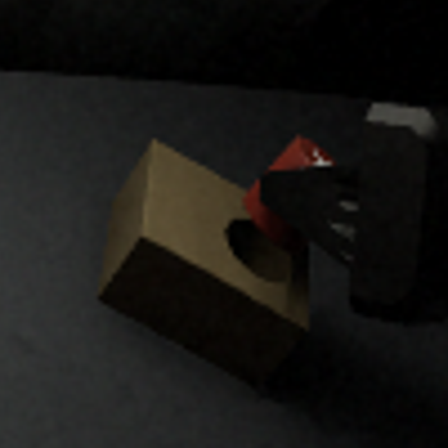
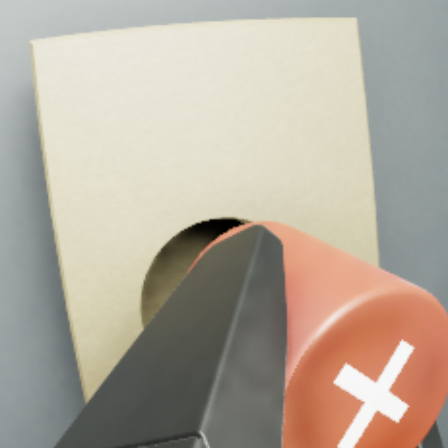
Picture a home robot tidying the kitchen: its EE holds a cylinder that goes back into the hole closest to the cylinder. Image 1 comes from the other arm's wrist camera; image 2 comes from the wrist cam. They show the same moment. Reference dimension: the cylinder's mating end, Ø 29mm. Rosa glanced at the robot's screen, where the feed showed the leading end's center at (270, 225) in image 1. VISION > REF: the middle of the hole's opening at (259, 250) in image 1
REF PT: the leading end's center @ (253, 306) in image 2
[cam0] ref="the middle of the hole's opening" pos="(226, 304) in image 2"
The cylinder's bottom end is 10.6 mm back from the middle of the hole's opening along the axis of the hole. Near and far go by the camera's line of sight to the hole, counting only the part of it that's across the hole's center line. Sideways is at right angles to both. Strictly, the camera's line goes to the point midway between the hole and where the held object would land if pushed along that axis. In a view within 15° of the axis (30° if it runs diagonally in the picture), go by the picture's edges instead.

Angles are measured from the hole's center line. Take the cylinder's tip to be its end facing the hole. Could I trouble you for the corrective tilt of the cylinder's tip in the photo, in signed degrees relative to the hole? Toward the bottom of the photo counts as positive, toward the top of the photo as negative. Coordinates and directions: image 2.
+8.9°

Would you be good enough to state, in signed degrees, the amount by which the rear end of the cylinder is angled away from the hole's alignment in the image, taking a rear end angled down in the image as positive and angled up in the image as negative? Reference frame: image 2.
+8.9°

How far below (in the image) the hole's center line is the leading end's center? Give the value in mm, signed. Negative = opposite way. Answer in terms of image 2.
-1.8

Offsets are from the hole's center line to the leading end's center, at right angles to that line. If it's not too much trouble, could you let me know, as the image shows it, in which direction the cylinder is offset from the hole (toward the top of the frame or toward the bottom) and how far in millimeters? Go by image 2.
Toward the top of the frame, 1.8 mm
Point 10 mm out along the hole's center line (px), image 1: (272, 232)
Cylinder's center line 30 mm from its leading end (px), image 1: (321, 168)
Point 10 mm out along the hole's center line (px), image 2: (242, 317)
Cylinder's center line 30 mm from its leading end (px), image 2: (371, 388)
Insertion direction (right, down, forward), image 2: [-0.29, -0.23, 0.93]
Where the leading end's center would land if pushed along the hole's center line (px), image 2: (235, 294)
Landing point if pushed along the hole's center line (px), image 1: (256, 245)

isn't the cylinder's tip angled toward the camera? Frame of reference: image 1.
yes

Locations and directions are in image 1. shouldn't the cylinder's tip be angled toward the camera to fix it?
no
